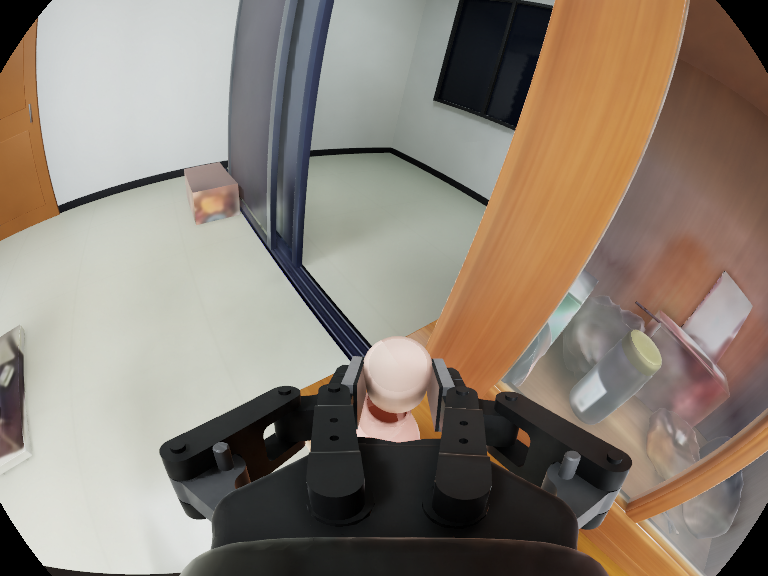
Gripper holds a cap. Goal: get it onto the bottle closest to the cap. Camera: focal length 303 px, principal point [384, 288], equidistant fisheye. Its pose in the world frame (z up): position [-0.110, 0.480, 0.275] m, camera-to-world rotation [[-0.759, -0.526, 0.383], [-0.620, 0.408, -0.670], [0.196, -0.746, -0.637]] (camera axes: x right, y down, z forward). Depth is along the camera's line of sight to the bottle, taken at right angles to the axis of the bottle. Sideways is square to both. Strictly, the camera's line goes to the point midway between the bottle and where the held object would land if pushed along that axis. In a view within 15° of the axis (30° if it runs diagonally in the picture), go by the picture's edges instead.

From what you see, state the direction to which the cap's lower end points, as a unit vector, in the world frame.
[-0.03, -0.28, -0.96]
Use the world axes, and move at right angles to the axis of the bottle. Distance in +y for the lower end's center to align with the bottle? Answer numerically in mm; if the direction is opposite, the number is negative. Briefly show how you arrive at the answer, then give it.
Move right ≈ 0.3 mm, along [-0.95, -0.30, 0.00]
Move away from the camera ≈ -1.5 mm, along [0.30, -0.95, 0.00]
y: 0.3 × -0.3 + -1.5 × -0.95 = 1.3 mm
Answer: 1.3
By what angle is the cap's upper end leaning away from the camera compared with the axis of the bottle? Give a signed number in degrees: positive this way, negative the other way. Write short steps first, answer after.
If it were straight, the cap would be seen about 34° from end-on
It's seen about 20° from end-on
Its upper end leans 34 - 20 = 14° towards the camera, so its lower end points away from the camera
Answer: -14
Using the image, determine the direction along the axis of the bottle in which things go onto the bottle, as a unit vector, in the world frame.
[0.00, 0.00, -1.00]
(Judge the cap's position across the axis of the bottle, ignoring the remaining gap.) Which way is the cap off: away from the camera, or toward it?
away
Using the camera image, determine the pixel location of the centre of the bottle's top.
[388, 403]
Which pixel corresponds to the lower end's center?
[396, 384]
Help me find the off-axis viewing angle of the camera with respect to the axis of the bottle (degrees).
30
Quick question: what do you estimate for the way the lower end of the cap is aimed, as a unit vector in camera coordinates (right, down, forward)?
[0.01, 0.62, 0.79]
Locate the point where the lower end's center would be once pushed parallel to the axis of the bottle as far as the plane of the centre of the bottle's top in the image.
[388, 401]
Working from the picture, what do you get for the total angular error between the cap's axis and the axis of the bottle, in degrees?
16
